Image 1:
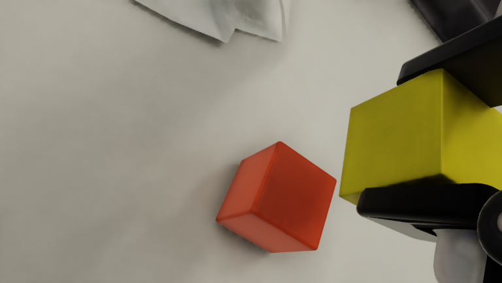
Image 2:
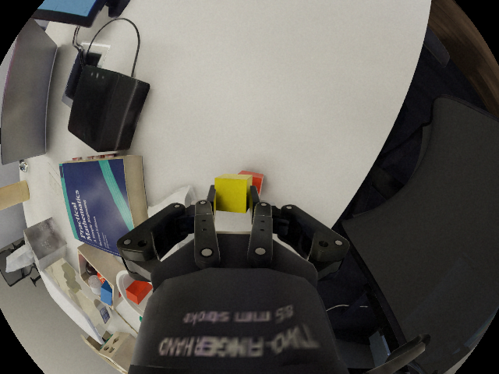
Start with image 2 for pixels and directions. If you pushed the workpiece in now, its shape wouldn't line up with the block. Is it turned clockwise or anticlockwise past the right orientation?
It's turned anticlockwise past it.
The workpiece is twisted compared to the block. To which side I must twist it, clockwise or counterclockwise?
Clockwise
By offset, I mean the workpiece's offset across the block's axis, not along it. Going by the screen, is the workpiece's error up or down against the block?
The error is up on the screen.
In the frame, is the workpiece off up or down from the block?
up
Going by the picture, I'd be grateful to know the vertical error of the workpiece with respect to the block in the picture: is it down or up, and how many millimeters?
Up, 6.8 mm
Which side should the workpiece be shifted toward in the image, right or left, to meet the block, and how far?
Right, 4.4 mm
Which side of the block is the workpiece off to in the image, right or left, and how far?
Left, 4.4 mm
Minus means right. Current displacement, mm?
4.4 mm
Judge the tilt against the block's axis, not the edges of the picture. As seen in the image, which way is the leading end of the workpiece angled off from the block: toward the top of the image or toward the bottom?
bottom
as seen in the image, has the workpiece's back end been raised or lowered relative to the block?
it's been raised.
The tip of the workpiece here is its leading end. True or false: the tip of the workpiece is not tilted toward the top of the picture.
True
